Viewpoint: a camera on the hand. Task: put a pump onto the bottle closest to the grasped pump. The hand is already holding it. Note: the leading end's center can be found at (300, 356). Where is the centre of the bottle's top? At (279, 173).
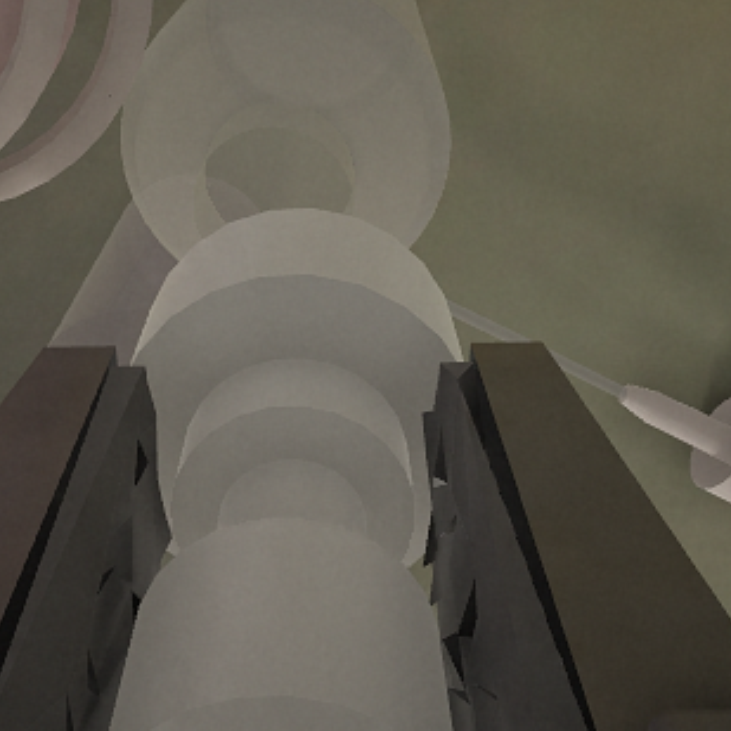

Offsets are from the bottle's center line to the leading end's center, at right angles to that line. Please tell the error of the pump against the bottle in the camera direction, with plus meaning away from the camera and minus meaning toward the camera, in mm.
-3.4 mm

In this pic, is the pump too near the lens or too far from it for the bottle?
Too near

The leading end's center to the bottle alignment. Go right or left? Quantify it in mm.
Left, 4.7 mm

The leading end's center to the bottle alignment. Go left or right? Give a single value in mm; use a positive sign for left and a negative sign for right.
4.7

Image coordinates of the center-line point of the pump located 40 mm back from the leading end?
(277, 703)

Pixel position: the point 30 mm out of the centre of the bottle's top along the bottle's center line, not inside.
(263, 255)

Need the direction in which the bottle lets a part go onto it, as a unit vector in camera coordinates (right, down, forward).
[0.04, -0.42, 0.91]

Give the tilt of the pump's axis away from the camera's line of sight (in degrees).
26 deg

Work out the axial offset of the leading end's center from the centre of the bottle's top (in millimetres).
60.5 mm

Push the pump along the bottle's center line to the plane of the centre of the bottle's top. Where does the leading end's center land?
(320, 153)

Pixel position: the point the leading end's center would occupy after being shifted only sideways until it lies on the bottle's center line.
(237, 385)
